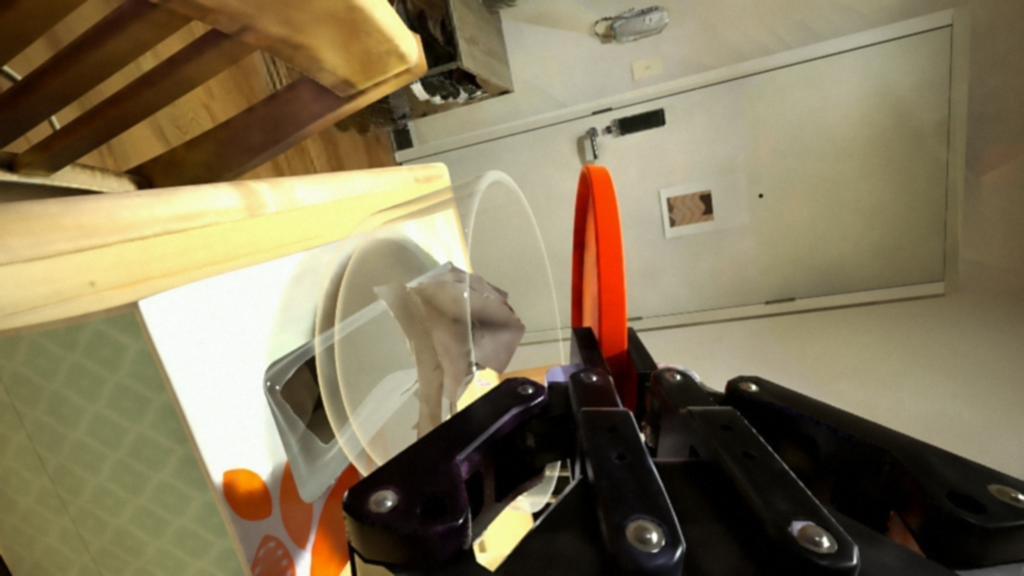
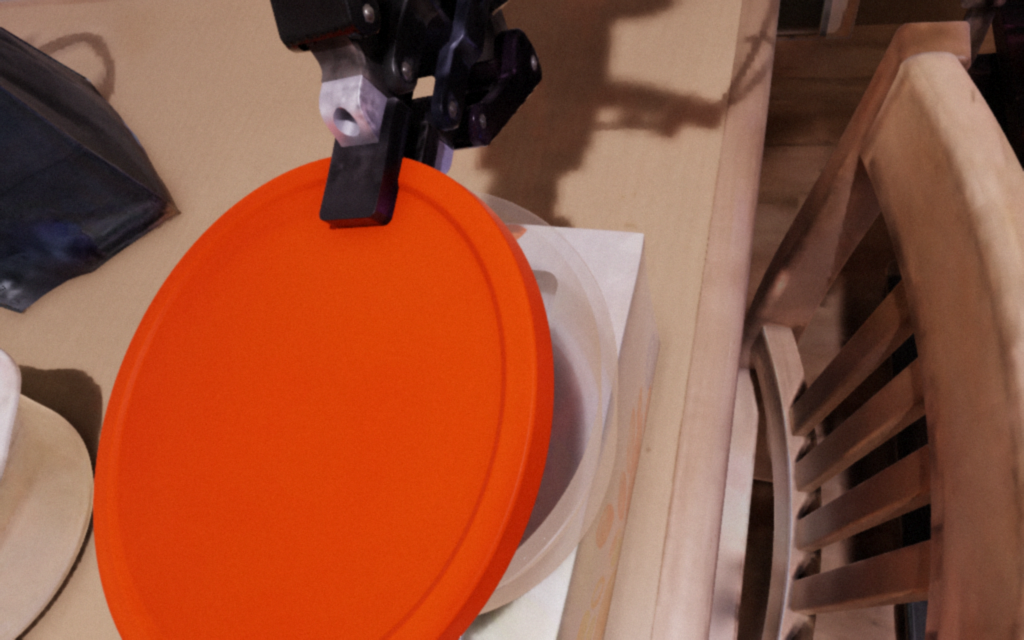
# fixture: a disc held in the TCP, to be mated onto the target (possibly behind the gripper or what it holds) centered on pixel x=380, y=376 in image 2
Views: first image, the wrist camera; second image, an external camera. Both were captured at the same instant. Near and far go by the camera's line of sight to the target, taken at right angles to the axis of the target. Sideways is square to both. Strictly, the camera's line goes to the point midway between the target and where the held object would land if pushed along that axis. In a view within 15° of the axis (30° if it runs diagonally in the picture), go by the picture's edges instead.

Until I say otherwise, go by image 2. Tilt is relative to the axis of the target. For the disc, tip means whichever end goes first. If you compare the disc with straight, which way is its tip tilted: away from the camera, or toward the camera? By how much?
Toward the camera, 7 degrees

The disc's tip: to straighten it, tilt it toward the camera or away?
Away, by 7°.

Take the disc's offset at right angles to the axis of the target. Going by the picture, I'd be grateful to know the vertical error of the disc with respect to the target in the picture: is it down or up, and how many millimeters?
Down, 22.2 mm

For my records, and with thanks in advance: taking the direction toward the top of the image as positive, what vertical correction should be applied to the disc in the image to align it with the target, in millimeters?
+22.2 mm

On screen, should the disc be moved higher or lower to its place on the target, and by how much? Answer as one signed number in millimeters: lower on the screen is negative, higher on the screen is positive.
+22.2 mm

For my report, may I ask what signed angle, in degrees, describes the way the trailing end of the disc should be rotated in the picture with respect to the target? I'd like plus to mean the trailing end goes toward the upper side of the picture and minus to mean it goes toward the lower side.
+13°

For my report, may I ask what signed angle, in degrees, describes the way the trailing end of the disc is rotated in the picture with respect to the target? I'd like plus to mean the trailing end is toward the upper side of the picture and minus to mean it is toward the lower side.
-13°

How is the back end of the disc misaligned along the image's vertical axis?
Tilted down
